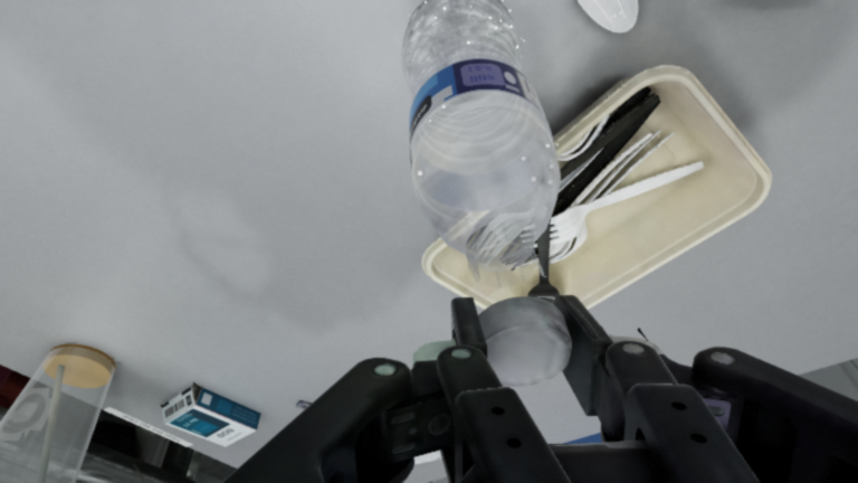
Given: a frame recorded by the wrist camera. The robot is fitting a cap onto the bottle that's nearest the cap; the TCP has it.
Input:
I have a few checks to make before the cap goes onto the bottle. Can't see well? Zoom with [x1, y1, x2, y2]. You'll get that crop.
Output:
[420, 170, 610, 360]
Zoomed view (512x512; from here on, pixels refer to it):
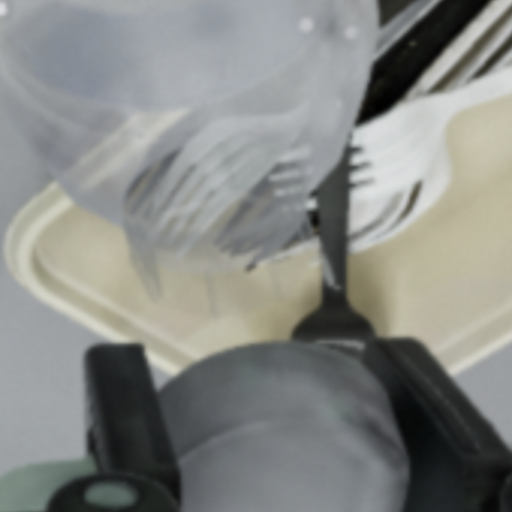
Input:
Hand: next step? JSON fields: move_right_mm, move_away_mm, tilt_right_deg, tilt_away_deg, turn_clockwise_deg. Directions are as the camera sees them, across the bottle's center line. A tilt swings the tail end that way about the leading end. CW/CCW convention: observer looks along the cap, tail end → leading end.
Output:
{"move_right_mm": -0.4, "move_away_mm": -3.2, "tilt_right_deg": -1, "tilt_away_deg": 5, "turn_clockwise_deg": 0}
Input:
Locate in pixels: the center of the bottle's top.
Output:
(224, 258)
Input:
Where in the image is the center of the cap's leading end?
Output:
(262, 426)
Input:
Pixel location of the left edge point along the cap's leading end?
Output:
(138, 449)
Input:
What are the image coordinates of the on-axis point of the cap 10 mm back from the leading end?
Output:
(277, 494)
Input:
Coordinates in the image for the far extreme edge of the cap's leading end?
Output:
(277, 503)
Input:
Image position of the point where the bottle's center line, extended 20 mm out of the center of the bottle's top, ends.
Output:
(249, 381)
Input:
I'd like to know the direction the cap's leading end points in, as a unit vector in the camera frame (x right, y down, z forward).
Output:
[-0.04, -0.63, 0.78]
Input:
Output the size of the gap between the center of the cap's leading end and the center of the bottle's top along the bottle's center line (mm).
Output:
24
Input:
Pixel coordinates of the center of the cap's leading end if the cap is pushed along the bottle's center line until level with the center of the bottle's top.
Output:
(231, 274)
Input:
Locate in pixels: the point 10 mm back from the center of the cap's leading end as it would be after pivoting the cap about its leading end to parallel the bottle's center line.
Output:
(277, 498)
